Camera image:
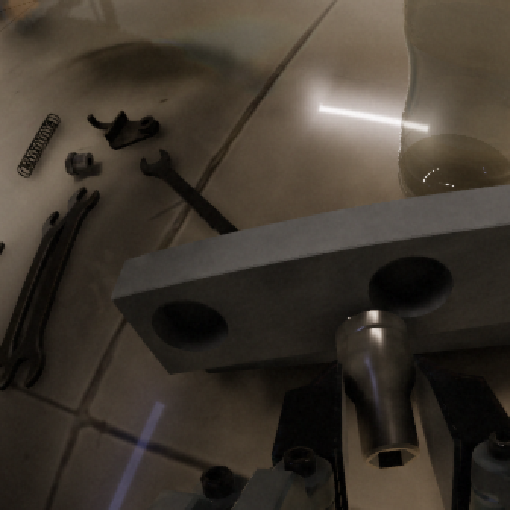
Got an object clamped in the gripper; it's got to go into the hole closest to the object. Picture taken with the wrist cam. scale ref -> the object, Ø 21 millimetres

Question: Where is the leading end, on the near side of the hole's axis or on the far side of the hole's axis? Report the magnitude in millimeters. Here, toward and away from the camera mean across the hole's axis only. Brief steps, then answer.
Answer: Leading end at (370,329), hole at (411,288)
Gap along the axis ≈ 1.2 mm
Pushed straight in, it lands at (370,326)
Its miss has a component of 31.7 px to the far side
Scale that way ≈ 2.36 px/mm
Offset = 31.7 / 2.36 = 13.4 mm
=> 13.4 mm to the far side

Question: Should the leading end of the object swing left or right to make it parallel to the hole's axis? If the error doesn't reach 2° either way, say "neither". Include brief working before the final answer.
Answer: Leading end at (370,329)
30 mm back along its center line: (385,417)
If it were straight, that would be at (378,417)
The difference has a component of 6.1 px right
At about 3.84 px/mm, that's 6.1 / 3.84 = 1.6 mm
Its tail end leans asin(1.6 / 30) = 3° that way, so its leading end points left
=> right

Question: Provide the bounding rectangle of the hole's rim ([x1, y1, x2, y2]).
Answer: [367, 255, 453, 317]

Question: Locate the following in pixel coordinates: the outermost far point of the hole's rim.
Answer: (413,317)

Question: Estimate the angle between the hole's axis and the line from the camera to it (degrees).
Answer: 45

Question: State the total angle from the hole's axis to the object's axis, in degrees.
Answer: 3
